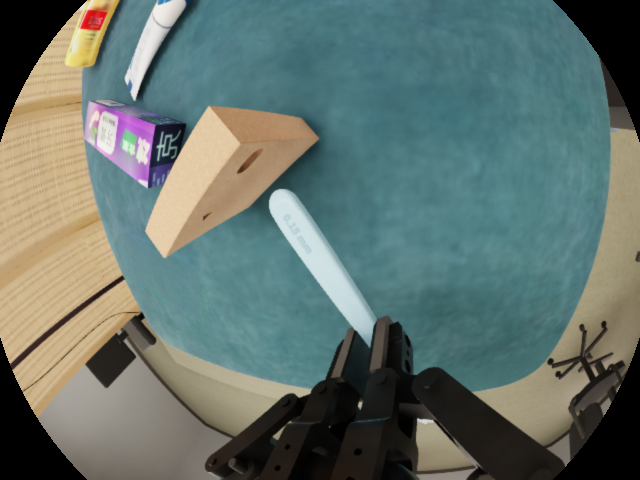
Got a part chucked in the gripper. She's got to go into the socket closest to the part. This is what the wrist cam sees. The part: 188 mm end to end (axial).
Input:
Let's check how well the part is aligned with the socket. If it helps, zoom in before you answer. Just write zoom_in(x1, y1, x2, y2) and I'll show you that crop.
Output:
zoom_in(180, 110, 370, 300)
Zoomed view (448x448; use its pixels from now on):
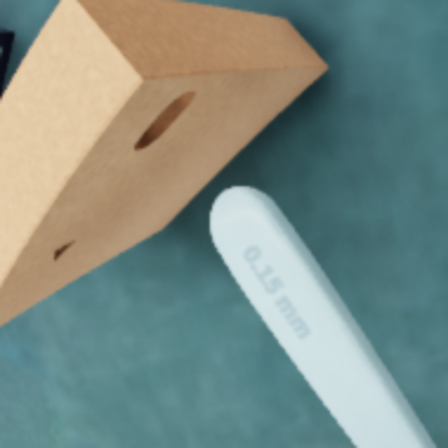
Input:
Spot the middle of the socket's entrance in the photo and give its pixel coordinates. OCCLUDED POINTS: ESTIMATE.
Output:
(164, 121)
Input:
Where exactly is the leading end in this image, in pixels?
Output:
(224, 191)
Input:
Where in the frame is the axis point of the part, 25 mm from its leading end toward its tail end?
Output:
(294, 300)
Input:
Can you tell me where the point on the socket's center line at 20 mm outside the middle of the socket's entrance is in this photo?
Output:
(232, 203)
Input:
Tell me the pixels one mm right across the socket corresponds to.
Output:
5.5
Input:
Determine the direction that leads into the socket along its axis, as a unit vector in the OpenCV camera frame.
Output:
[-0.63, -0.76, -0.16]
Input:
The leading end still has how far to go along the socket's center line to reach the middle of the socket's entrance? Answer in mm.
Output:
16 mm
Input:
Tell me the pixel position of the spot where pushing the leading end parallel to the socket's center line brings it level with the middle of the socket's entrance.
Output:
(171, 128)
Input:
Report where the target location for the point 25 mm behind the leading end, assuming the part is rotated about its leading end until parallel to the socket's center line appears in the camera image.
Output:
(307, 290)
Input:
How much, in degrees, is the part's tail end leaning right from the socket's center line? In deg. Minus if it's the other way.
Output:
-7.0
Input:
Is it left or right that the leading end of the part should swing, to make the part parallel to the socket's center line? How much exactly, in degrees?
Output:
7.0° left
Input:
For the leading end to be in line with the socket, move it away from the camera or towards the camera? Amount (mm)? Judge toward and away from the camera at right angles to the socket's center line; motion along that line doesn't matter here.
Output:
7 mm towards
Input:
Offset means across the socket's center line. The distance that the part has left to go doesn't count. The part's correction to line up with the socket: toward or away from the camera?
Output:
Toward
